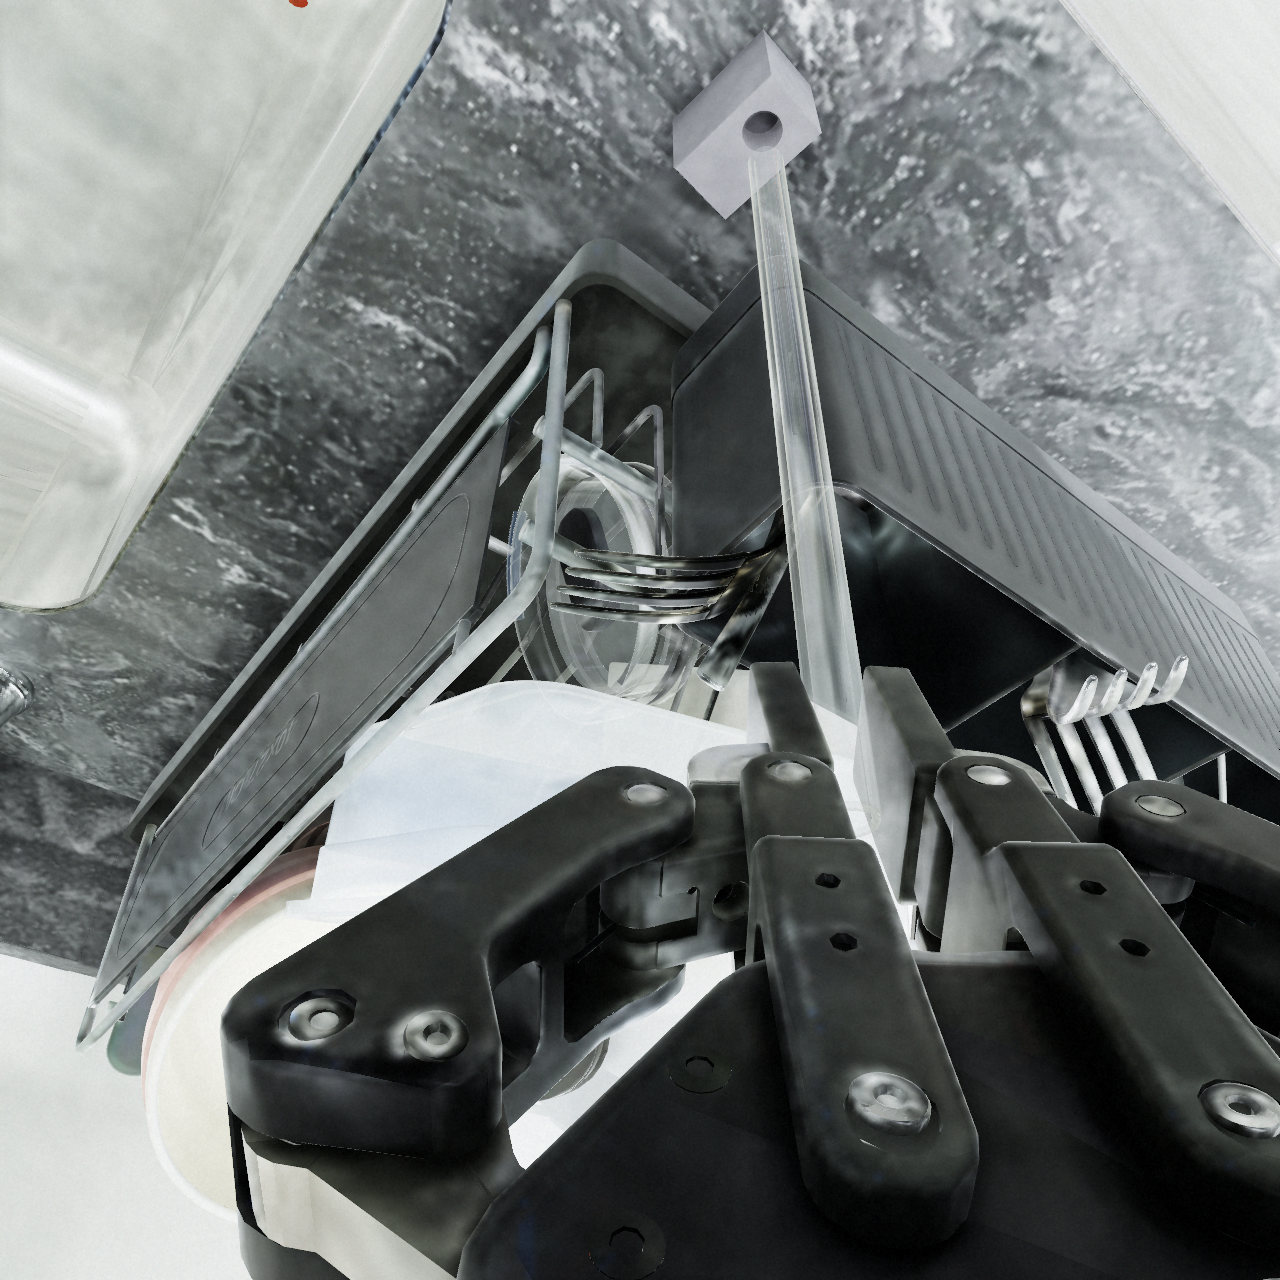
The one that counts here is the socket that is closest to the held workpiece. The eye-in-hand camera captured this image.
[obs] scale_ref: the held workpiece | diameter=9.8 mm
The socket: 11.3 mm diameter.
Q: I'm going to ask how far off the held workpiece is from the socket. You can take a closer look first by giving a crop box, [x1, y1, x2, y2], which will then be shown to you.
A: [670, 50, 840, 220]
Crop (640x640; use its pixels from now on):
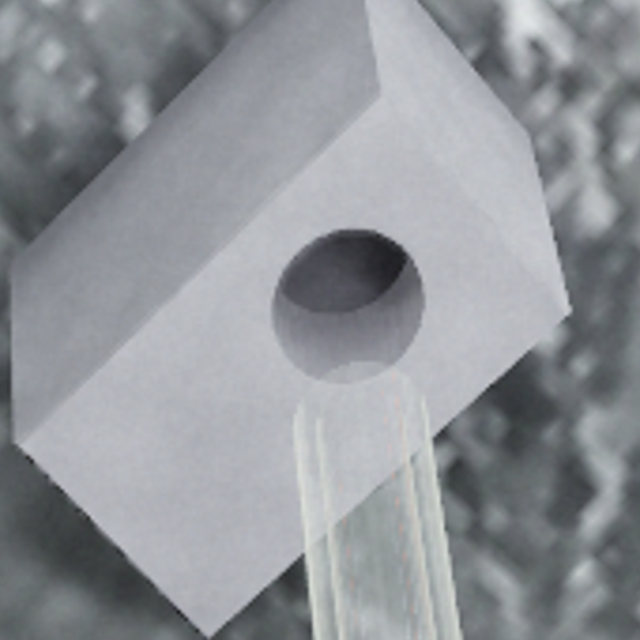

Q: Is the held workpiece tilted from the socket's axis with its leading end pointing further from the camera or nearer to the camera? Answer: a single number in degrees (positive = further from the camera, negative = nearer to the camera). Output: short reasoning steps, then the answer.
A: If it were straight, the held workpiece would be seen about 25° from end-on
It's seen about 26° from end-on
Its back end leans 26 - 25 = 1° further from the camera, so its leading end points nearer to the camera
=> -1

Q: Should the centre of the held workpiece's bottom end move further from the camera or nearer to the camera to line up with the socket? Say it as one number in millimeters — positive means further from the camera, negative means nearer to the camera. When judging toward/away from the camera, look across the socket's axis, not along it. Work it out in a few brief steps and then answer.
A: Leading end at (360, 428), socket at (347, 307)
Gap along the axis ≈ 10.4 mm
Pushed straight in, it lands at (350, 365)
Its miss has a component of 57.3 px further from the camera
Scale that way ≈ 13.37 px/mm
Offset = 57.3 / 13.37 = 4.3 mm
=> -4.3

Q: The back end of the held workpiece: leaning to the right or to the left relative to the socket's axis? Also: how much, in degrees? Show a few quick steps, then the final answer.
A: Leading end at (360, 428)
20 mm back along its center line: (377, 562)
If it were straight, that would be at (379, 559)
The difference has a component of 2.9 px to the left
At about 14.52 px/mm, that's 2.9 / 14.52 = 0.2 mm
Its back end leans asin(0.2 / 20) = 1° that way, so its leading end points to the right
=> 1° left

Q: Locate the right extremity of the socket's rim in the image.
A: (423, 289)

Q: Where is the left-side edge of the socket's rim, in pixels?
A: (272, 325)

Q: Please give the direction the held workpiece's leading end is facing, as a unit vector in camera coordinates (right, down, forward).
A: [0.02, -0.77, 0.64]

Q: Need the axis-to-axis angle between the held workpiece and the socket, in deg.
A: 1
